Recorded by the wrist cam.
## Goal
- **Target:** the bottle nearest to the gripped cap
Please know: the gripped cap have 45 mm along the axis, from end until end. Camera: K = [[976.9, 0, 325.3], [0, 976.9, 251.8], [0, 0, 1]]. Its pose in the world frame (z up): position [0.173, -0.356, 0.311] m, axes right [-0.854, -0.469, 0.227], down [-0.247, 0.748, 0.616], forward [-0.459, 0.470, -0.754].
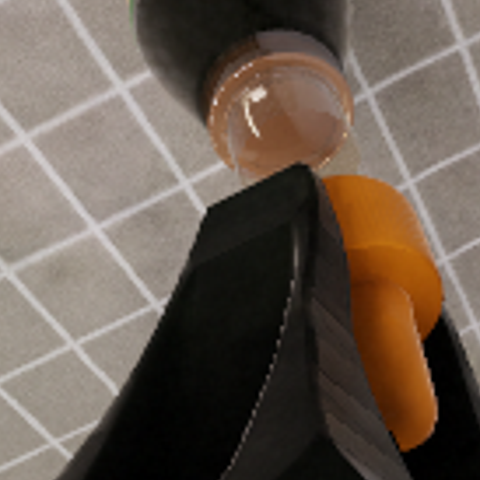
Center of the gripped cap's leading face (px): [332, 246]
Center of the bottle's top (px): [285, 127]
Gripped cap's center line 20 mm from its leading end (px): [362, 322]
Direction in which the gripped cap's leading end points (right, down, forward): [-0.24, -0.62, 0.75]
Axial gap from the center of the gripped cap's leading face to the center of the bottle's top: 43 mm
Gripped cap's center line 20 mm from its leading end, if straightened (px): [360, 322]
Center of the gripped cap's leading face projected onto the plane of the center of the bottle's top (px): [284, 120]

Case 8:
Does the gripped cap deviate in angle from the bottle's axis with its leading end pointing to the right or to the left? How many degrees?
1° left

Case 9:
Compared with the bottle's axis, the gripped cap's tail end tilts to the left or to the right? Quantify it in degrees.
1° right

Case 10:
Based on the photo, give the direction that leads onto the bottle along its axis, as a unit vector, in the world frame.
[0.00, 0.00, -1.00]

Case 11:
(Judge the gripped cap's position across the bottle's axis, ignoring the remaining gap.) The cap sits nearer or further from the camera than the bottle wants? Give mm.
Nearer, 2 mm.

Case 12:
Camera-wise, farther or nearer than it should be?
Nearer
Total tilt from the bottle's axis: 1°
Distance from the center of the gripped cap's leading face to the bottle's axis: 2 mm
